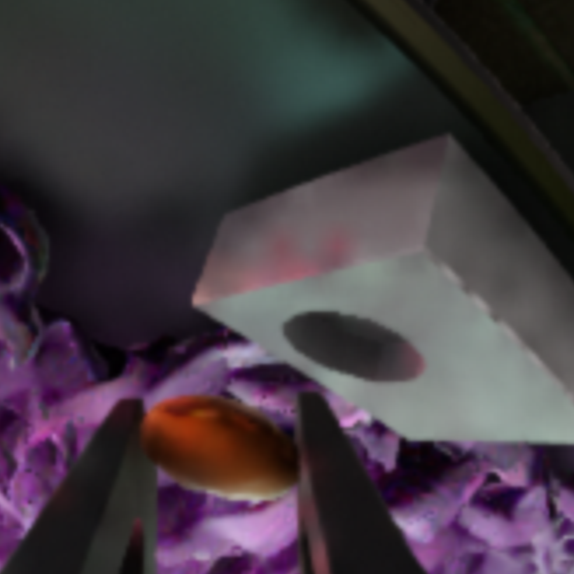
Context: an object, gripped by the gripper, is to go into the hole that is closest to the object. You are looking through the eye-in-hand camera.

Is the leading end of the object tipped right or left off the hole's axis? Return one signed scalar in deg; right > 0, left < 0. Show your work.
Leading end at [235, 402]
10 mm back along its center line: [213, 476]
If it were straight, that would be at [211, 475]
The difference has a component of 2.6 px right
At about 7.95 px/mm, that's 2.6 / 7.95 = 0.3 mm
Its back end leans asin(0.3 / 10) = 2° that way, so its leading end points left
So: -2
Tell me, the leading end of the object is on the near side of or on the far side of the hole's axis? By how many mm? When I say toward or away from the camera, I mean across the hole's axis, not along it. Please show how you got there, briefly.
Leading end at [235, 402], hole at [353, 350]
Gap along the axis ≈ 16.9 mm
Pushed straight in, it lands at [272, 289]
Its miss has a component of 34.6 px to the near side
Scale that way ≈ 2.77 px/mm
Offset = 34.6 / 2.77 = 12.5 mm
So: 12.5 mm to the near side
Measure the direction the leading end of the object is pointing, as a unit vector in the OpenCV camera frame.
[0.26, -0.94, 0.22]
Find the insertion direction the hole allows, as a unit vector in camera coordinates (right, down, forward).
[0.29, -0.94, 0.19]
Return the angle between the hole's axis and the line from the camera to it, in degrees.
68
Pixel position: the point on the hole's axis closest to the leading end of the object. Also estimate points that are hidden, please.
[324, 453]
